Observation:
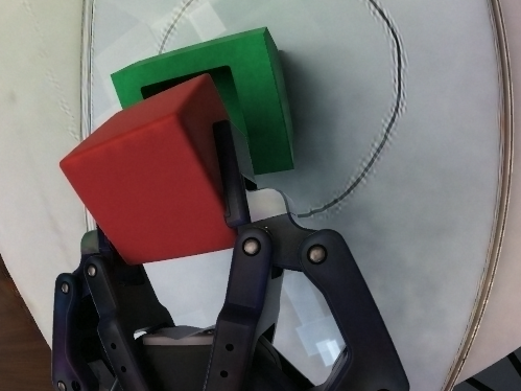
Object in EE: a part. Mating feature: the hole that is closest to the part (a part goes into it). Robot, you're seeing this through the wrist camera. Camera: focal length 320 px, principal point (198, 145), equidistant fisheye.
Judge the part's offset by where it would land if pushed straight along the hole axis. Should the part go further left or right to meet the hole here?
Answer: left

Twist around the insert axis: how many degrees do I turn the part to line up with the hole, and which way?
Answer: 9°, clockwise

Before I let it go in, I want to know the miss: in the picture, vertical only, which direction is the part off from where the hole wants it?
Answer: Up
